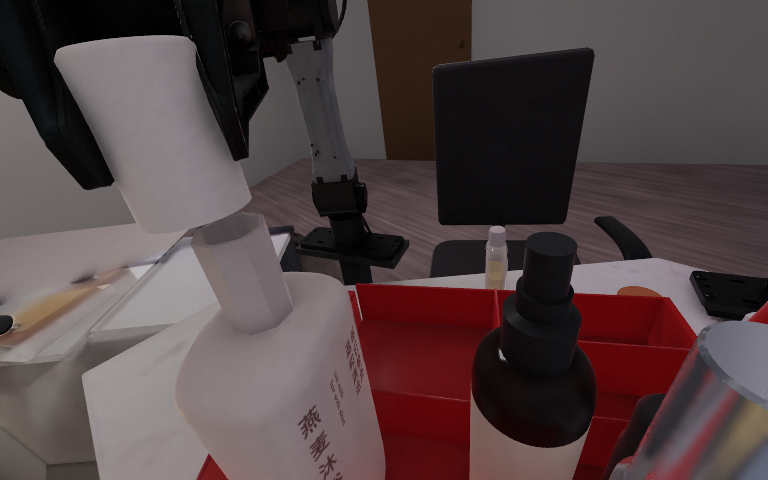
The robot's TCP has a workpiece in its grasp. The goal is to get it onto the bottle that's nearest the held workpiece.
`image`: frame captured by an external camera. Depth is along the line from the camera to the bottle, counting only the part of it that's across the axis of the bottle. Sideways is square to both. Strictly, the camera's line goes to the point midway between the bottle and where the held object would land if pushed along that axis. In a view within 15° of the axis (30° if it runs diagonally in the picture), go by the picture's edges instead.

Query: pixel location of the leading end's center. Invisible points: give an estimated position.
(198, 209)
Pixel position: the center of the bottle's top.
(228, 228)
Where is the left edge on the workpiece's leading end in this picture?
(139, 227)
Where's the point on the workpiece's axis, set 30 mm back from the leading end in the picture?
(142, 78)
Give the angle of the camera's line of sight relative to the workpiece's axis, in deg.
74.7°
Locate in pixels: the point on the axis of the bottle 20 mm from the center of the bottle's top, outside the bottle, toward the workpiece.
(200, 160)
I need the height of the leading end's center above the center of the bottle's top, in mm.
9.7 mm
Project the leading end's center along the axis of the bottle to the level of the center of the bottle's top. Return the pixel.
(213, 242)
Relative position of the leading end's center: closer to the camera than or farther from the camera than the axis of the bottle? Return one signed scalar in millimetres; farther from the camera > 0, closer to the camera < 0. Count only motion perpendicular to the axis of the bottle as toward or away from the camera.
-5.6
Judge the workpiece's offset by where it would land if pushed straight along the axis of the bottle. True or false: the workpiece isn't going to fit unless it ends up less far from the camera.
False
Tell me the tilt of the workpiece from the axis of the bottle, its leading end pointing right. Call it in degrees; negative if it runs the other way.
-0.9
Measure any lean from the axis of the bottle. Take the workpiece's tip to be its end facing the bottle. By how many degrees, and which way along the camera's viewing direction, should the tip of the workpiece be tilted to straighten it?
3.5° away from the camera
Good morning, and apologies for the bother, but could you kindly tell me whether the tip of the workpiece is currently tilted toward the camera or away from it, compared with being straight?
Toward
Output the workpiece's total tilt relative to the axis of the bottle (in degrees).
3.6°
